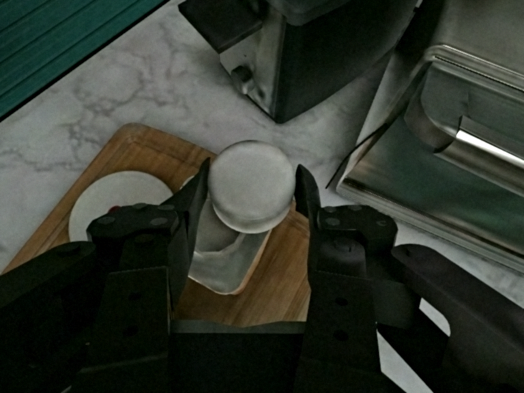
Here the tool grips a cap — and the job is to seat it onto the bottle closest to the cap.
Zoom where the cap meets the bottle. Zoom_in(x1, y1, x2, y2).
zoom_in(130, 110, 380, 360)
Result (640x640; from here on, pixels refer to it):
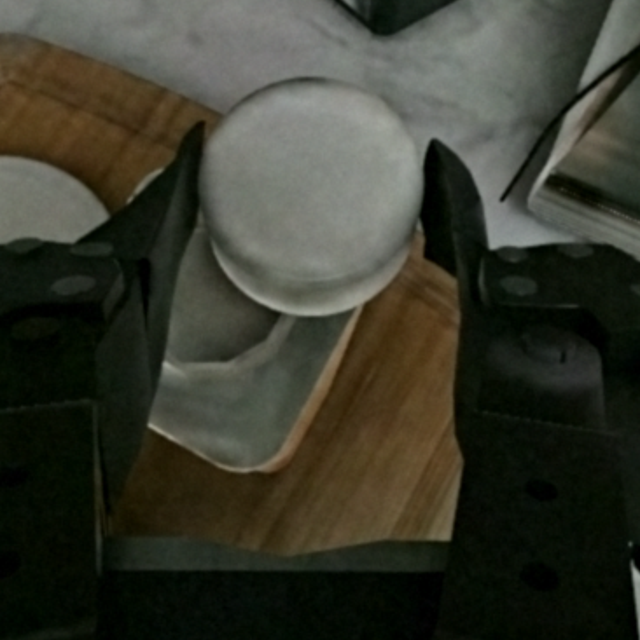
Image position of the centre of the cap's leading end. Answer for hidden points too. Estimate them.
(312, 215)
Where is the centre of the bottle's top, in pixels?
(207, 281)
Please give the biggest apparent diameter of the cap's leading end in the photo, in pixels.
206 px
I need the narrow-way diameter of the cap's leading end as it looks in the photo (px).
195 px
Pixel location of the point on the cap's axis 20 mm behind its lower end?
(312, 180)
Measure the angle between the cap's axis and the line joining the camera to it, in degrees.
19 deg
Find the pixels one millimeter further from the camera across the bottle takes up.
4.8
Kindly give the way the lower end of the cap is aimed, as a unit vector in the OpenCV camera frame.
[-0.03, 0.31, 0.95]
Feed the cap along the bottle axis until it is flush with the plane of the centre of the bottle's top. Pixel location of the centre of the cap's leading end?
(312, 221)
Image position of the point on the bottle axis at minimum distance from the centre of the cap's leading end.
(205, 276)
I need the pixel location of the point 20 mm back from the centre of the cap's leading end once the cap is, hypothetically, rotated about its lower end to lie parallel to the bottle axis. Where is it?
(314, 181)
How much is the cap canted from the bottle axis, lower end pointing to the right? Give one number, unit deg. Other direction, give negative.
+1
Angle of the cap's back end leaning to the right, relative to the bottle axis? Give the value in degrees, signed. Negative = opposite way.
-1
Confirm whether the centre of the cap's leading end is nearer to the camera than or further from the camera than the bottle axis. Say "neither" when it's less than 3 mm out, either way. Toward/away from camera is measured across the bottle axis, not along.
Further
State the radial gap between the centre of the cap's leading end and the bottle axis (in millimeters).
25 mm
